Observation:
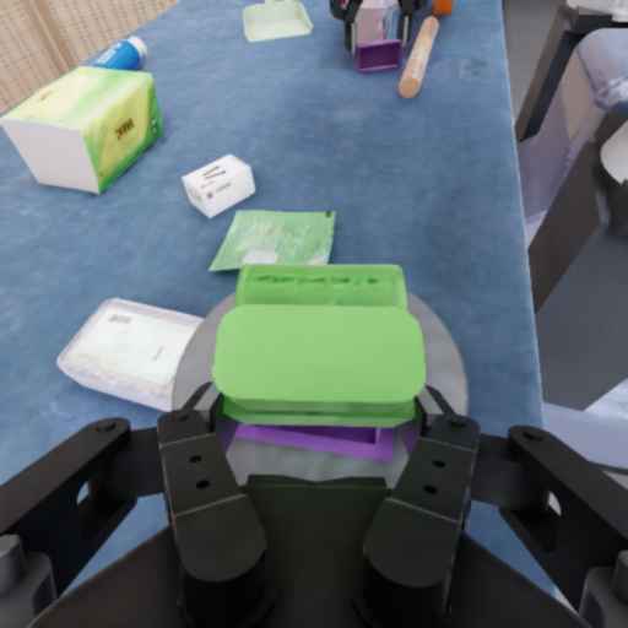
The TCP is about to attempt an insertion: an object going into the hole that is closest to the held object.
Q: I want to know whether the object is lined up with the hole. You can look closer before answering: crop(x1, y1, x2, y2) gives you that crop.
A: crop(130, 140, 460, 470)
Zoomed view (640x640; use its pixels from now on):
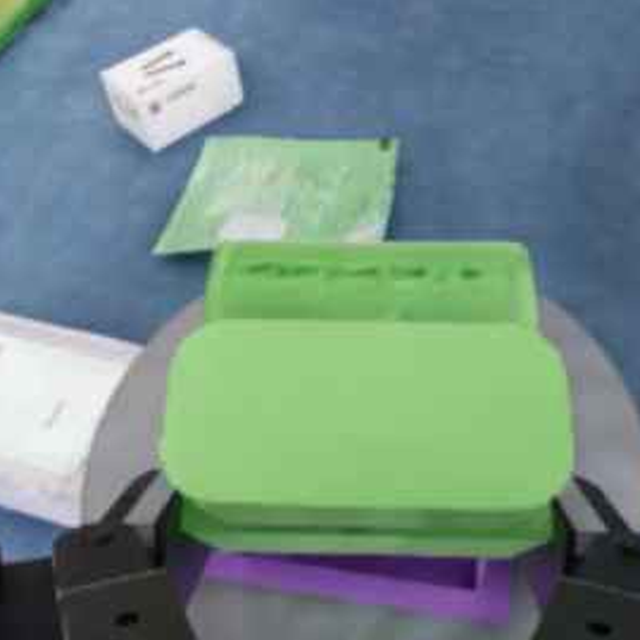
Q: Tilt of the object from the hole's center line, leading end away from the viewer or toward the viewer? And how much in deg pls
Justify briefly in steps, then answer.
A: If it were straight, the object would be seen about 31° from end-on
It's seen about 16° from end-on
Its upper end leans 31 - 16 = 15° toward the viewer, so its leading end points away from the viewer
Final answer: Away, 15°
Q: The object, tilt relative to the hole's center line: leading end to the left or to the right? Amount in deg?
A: Left, 1°
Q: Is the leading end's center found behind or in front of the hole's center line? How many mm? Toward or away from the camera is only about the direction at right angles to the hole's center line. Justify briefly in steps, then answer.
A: Leading end at (368, 413), hole at (362, 444)
Gap along the axis ≈ 21.7 mm
Pushed straight in, it lands at (372, 456)
Its miss has a component of 13.6 px toward the viewer
Scale that way ≈ 3.42 px/mm
Offset = 13.6 / 3.42 = 4.0 mm
Final answer: In front, 4.0 mm
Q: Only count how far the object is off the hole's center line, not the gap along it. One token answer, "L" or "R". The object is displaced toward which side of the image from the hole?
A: R
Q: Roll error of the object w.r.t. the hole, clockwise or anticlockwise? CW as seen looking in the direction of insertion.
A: Anticlockwise
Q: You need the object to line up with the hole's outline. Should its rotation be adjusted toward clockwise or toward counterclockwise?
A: It should be adjusted toward clockwise.
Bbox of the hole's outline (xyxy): [202, 331, 498, 592]
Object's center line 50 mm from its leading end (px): (367, 332)
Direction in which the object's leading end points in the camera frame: [0.02, 0.38, 0.93]
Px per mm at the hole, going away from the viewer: 3.4
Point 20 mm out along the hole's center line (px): (357, 404)
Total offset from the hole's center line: 4.6 mm
